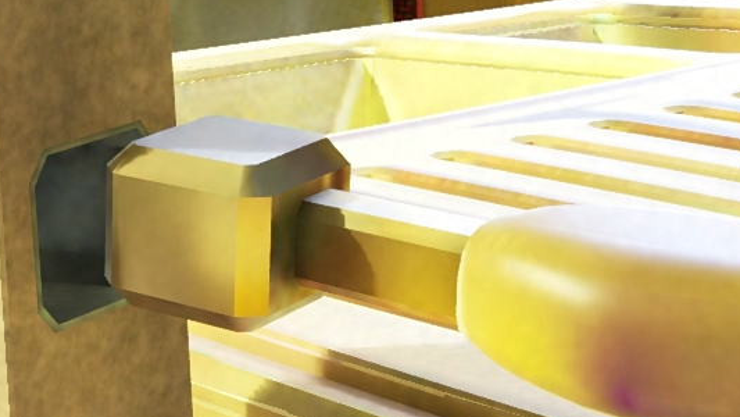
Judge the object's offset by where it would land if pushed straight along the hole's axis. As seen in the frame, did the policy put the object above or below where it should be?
Above
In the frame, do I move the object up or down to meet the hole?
down
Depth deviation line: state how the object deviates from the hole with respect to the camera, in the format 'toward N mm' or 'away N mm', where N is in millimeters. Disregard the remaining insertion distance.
toward 0.7 mm
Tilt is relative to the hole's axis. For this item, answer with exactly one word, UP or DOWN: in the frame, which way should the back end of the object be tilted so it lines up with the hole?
UP
